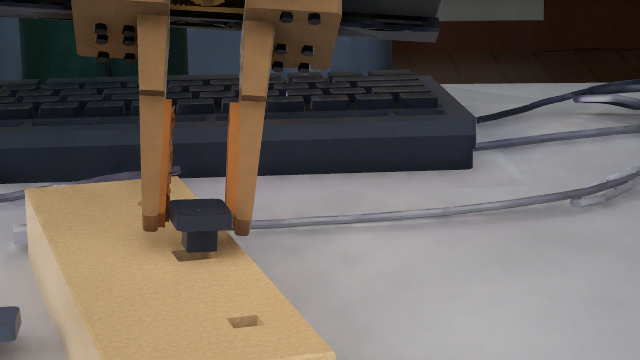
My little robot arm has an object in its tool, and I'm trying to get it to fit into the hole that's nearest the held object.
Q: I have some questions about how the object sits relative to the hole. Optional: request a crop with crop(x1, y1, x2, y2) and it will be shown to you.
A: crop(130, 160, 250, 280)
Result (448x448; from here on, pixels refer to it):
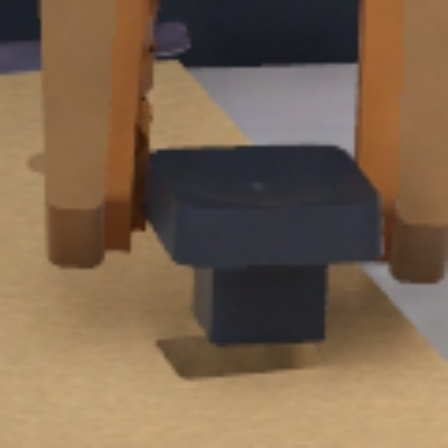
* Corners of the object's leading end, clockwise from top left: [189, 309], [303, 305], [327, 341], [212, 346]
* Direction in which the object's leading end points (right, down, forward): [-0.05, 0.96, 0.27]
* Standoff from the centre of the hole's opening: 0.26 cm
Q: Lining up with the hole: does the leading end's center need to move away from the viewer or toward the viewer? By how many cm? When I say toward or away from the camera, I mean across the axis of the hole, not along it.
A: Away, 0.19 cm
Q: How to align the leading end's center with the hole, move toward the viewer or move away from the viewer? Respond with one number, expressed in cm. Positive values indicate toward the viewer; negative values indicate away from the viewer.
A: -0.19
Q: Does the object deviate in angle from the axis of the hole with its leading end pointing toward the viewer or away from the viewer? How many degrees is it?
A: Away, 1.9°
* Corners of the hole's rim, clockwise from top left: [152, 340], [294, 326], [327, 366], [181, 380]
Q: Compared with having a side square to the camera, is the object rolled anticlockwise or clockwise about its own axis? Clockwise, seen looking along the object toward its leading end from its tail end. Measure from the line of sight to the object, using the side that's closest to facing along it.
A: Anticlockwise
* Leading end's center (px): [258, 325]
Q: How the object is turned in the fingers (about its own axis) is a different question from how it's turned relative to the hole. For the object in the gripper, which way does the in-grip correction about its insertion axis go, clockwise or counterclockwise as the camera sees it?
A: clockwise
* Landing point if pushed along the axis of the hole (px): [259, 359]
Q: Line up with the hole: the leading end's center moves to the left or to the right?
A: Left
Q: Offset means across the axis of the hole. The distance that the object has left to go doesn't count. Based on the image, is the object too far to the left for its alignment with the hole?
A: No
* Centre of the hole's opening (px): [239, 353]
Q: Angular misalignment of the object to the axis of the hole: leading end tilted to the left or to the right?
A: Left
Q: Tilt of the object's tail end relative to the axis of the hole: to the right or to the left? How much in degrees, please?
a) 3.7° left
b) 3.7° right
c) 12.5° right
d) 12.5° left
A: b
